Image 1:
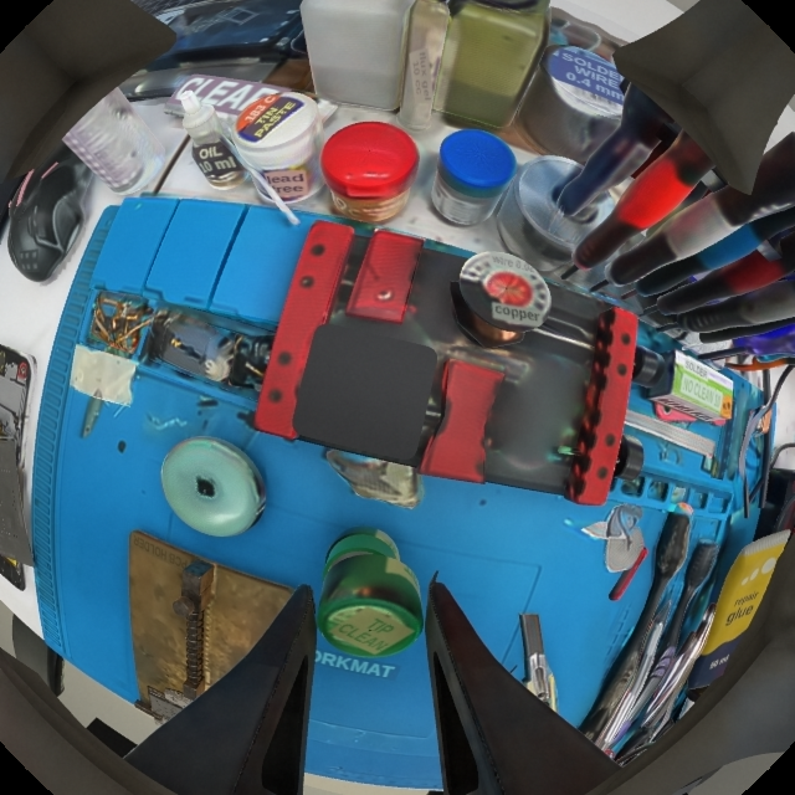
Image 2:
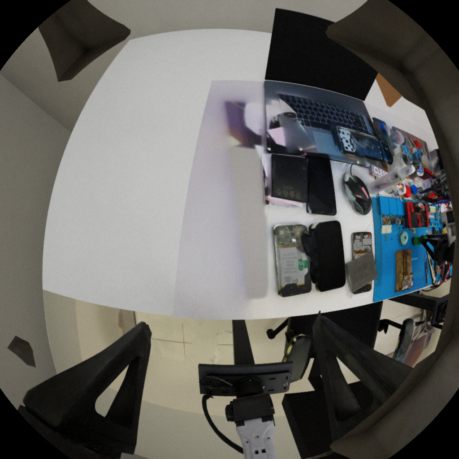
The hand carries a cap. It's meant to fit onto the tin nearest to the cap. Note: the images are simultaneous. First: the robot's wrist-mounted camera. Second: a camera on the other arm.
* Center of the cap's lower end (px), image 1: (371, 590)
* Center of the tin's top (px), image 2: (418, 240)
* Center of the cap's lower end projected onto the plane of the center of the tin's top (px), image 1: (371, 577)

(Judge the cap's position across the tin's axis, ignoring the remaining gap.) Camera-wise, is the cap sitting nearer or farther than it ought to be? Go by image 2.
farther

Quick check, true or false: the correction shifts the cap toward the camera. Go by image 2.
True
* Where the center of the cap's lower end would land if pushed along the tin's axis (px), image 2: (419, 239)
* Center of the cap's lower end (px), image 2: (421, 239)

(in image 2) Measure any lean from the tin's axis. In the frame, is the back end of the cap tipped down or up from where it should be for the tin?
down
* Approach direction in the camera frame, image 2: [0.00, 0.10, 0.99]
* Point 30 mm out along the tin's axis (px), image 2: (426, 240)
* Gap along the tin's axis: 0.0101 m

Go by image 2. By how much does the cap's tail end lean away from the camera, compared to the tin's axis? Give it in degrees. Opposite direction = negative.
+4

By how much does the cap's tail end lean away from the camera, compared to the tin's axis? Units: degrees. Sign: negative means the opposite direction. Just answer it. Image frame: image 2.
+4
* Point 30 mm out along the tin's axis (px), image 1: (355, 629)
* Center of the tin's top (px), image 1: (360, 582)

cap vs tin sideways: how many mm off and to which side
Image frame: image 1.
3.5 mm, right
